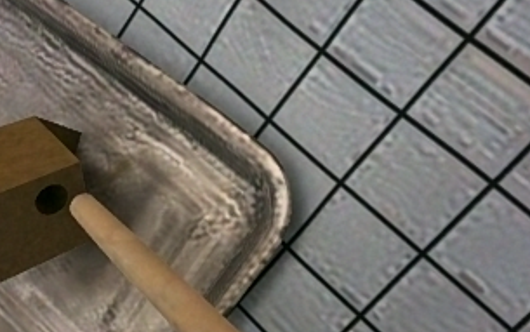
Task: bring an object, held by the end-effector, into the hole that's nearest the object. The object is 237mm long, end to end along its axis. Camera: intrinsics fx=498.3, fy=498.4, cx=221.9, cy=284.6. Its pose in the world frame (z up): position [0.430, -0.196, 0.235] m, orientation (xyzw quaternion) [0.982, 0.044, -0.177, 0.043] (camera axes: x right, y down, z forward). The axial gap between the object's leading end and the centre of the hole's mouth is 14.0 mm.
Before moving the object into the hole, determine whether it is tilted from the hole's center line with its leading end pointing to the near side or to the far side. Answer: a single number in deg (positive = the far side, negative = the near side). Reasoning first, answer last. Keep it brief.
If it were straight, the object would be seen about 44° from end-on
It's seen about 37° from end-on
Its back end leans 44 - 37 = 7° to the near side, so its leading end points to the far side
Answer: 7
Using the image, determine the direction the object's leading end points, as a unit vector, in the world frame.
[-0.82, 0.44, -0.36]
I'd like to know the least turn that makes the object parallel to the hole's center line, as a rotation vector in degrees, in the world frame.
[4, 4, -3]
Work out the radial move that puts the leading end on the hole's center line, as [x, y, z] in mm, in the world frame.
[-4.6, -5.7, 3.2]
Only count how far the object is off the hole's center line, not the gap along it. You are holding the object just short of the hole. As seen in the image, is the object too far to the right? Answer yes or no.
Yes
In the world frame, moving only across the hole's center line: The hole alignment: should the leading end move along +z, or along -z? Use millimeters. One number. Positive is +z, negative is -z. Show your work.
Move right ≈ -8.0 mm, along [0.58, 0.70, -0.41]
Move to the far side ≈ 0.1 mm, along [-0.02, -0.49, -0.87]
z: -8.0 × -0.41 + 0.1 × -0.87 = 3.2 mm
Answer: 3.2
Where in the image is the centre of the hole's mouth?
[52, 200]
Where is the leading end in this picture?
[81, 204]
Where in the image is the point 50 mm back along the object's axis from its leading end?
[141, 266]
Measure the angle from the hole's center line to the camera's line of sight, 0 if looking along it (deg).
42°
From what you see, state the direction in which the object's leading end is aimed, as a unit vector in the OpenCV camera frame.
[-0.60, -0.55, 0.58]
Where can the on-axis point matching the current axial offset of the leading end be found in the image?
[67, 217]
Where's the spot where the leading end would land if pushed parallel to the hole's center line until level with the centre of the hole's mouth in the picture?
[66, 188]
